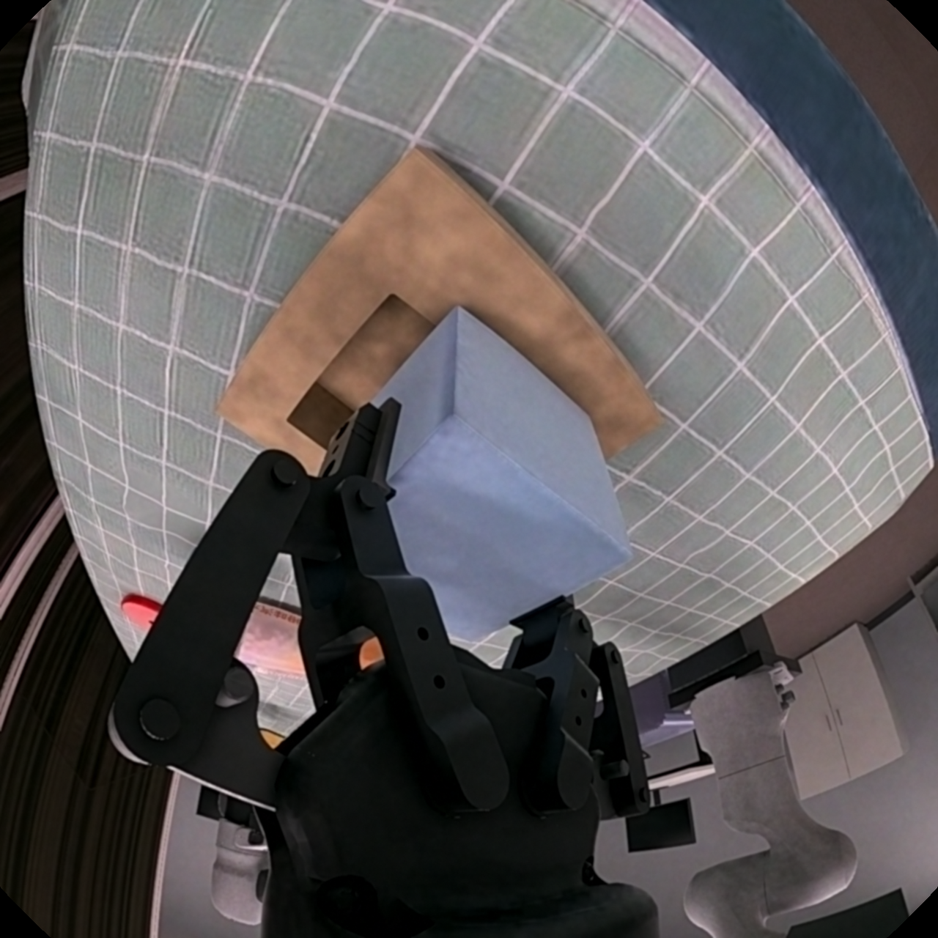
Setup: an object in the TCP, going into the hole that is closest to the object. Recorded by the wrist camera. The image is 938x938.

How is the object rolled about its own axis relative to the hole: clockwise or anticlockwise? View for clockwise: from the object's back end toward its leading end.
Anticlockwise
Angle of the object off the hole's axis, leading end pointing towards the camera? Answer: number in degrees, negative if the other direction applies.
-1
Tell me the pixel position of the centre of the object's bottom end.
[464, 423]
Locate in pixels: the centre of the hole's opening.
[403, 420]
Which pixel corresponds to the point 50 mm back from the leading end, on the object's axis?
[465, 518]
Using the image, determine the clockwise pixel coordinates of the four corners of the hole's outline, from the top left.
[394, 289], [540, 419], [412, 511], [279, 423]
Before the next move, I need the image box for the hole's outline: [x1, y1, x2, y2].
[279, 289, 540, 511]
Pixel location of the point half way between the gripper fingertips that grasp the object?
[464, 483]
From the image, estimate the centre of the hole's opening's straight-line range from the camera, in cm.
17.2 cm
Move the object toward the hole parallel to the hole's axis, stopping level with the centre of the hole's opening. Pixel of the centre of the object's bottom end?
[464, 421]
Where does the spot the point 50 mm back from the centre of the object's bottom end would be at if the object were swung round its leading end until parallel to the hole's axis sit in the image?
[463, 520]
